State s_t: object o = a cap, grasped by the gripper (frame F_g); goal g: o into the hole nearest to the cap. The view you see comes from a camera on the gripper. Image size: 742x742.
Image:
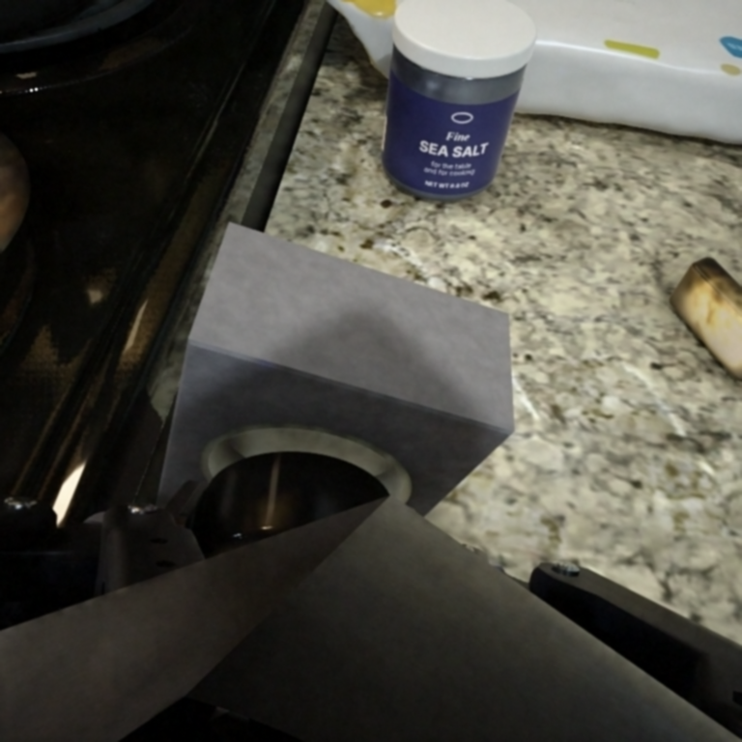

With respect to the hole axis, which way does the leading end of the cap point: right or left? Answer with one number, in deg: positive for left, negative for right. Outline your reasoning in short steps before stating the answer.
Leading end at (300, 507)
10 mm back along its center line: (296, 544)
If it were straight, that would be at (293, 546)
The difference has a component of 2.5 px right
At about 4.27 px/mm, that's 2.5 / 4.27 = 0.6 mm
Its tail end leans asin(0.6 / 10) = 3° that way, so its leading end points left
Answer: 3
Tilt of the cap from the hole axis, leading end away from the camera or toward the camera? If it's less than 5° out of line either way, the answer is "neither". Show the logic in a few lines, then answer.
Leading end at (300, 507)
10 mm back along its center line: (296, 544)
If it were straight, that would be at (293, 546)
The difference has a component of 2.4 px toward the camera
At about 1.62 px/mm, that's 2.4 / 1.62 = 1.5 mm
Its tail end leans asin(1.5 / 10) = 9° that way, so its leading end points away from the camera
Answer: away
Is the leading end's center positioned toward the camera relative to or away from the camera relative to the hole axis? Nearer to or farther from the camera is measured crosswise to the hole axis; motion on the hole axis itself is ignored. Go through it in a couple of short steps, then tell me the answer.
Leading end at (300, 507), hole at (305, 480)
Gap along the axis ≈ 9.2 mm
Pushed straight in, it lands at (305, 474)
Its miss has a component of 5.5 px toward the camera
Scale that way ≈ 1.82 px/mm
Offset = 5.5 / 1.82 = 3.0 mm
Answer: toward
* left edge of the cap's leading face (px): (205, 497)
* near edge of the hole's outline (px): (314, 429)
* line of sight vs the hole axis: 63°
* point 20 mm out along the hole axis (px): (292, 554)
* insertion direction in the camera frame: [0.09, -0.79, 0.61]
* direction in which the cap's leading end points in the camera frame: [0.01, -0.70, 0.71]
